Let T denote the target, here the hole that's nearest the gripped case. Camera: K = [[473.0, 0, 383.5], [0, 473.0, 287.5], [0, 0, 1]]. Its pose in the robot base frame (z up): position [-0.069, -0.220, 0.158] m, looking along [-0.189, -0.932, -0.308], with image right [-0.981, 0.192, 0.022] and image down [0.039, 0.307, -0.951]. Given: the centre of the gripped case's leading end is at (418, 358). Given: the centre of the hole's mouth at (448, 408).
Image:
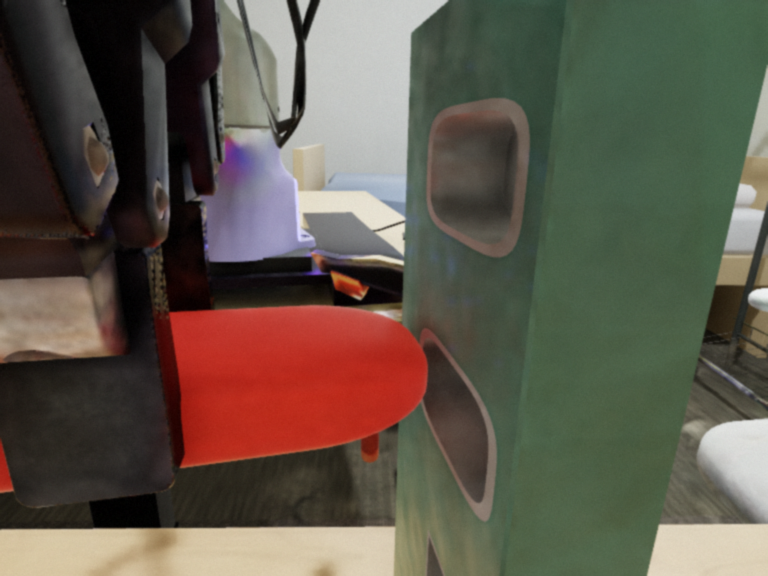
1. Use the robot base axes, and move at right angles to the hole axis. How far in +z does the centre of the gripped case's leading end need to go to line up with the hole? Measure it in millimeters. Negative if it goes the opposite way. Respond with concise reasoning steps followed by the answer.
Move down in the image ≈ 10.7 mm, along [0.00, 0.50, -0.86]
Move away from the camera ≈ -9.4 mm, along [0.00, -0.86, -0.50]
z: 10.7 × -0.86 + -9.4 × -0.5 = -4.5 mm
Answer: -4.5

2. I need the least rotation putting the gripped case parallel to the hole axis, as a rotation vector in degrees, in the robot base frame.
[0, -1, 0]

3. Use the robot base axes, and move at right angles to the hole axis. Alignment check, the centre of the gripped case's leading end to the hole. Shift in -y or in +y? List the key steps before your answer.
Move down in the image ≈ 10.7 mm, along [0.00, 0.50, -0.86]
Move away from the camera ≈ -9.4 mm, along [0.00, -0.86, -0.50]
y: 10.7 × 0.5 + -9.4 × -0.86 = 13.4 mm
Answer: +y

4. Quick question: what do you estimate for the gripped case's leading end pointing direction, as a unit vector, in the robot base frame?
[-1.00, 0.00, 0.02]

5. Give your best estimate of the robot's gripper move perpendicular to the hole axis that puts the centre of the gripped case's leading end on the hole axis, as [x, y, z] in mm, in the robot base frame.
[0.0, 13.5, -4.5]

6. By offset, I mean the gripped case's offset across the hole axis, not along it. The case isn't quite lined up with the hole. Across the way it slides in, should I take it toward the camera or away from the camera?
toward

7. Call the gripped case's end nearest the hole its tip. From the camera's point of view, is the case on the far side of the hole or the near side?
The far side

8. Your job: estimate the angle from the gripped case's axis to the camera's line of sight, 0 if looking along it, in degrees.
76 degrees

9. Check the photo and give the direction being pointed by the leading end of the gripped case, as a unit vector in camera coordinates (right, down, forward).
[0.98, -0.06, 0.19]

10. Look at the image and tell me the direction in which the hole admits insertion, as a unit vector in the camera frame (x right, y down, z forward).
[0.98, -0.04, 0.19]

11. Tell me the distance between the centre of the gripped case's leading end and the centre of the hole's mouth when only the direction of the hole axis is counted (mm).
2.5 mm

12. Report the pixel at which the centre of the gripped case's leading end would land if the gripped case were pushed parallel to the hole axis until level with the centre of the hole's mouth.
(429, 357)
